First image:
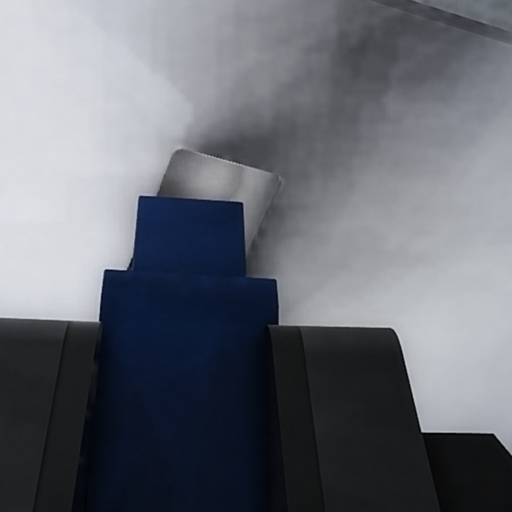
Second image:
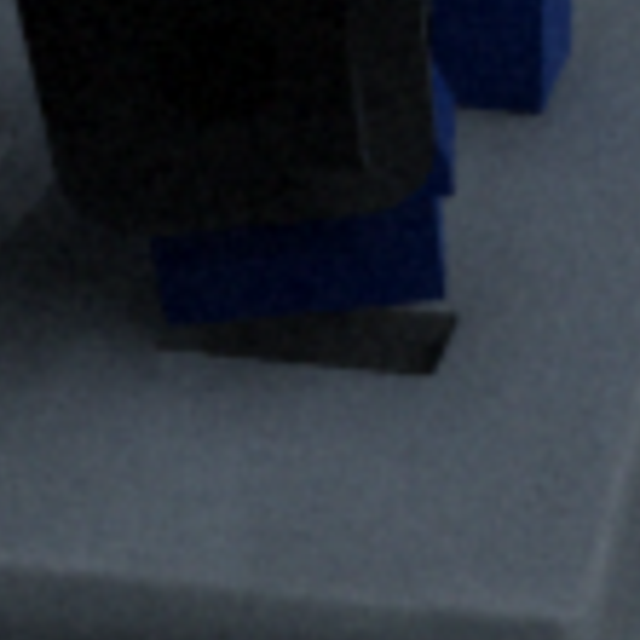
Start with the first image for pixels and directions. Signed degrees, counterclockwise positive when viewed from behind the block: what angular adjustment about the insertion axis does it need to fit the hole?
-13
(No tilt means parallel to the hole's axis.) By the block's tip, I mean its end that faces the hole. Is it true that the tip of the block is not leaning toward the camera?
Yes
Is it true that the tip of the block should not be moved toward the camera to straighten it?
No
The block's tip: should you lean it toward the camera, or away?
toward
